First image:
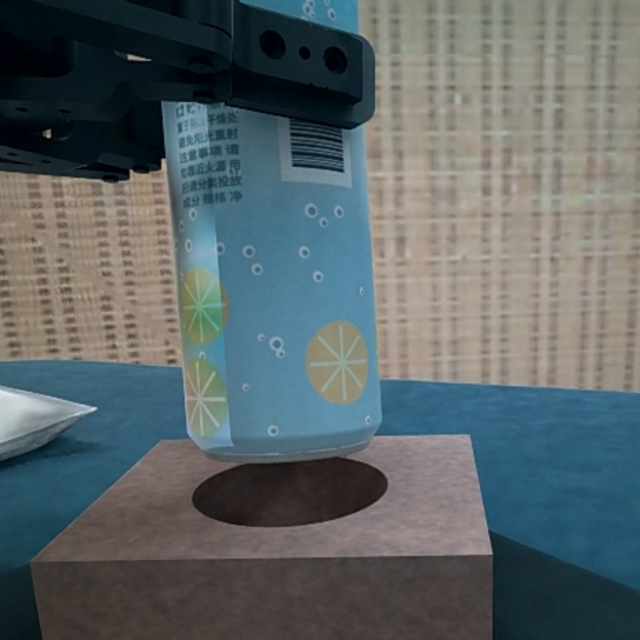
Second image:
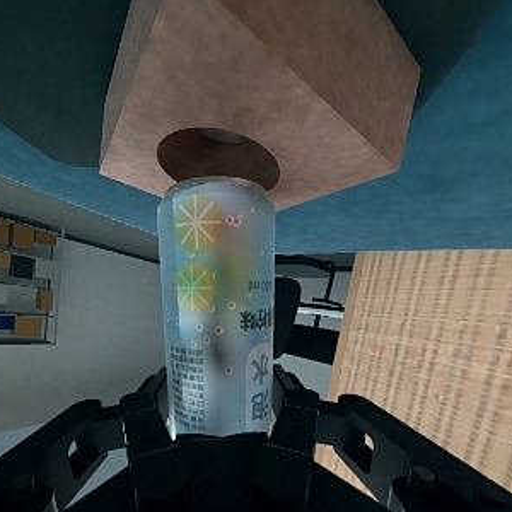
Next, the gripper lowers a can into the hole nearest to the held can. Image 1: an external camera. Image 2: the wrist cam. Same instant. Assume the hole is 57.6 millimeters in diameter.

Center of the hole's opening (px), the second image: [218, 171]
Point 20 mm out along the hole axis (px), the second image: [212, 215]
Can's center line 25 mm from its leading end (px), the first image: [283, 365]
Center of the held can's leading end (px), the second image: [215, 197]
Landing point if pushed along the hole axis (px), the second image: [219, 171]
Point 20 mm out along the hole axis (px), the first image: [287, 423]
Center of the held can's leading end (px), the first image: [288, 449]
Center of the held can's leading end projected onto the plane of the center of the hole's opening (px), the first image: [290, 486]
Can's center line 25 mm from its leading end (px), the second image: [216, 252]
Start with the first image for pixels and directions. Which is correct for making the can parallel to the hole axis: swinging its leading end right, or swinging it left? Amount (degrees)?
1 degree right
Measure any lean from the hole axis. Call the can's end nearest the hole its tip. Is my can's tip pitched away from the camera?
No.
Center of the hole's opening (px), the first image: [291, 487]
